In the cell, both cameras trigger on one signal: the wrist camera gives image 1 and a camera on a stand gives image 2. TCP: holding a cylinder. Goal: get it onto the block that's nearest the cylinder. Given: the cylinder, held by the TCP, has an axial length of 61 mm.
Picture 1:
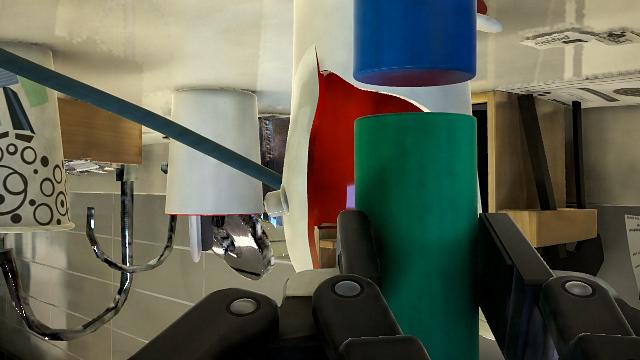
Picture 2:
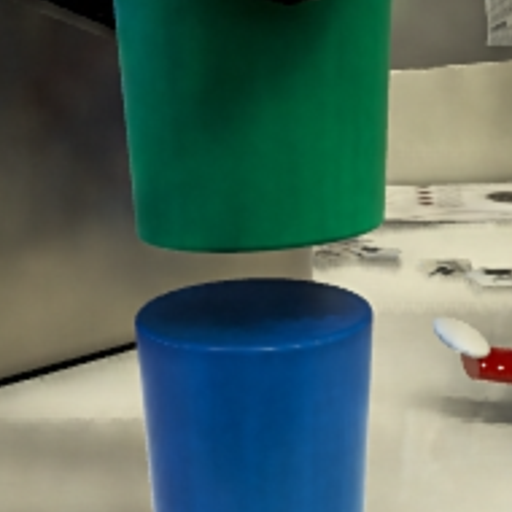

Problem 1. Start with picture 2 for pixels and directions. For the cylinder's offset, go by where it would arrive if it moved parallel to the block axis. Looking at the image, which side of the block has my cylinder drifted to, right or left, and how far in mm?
Right, 1 mm

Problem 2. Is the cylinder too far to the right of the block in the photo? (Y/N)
Y

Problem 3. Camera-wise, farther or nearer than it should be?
Farther

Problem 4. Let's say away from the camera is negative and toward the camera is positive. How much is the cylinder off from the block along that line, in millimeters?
-1 mm
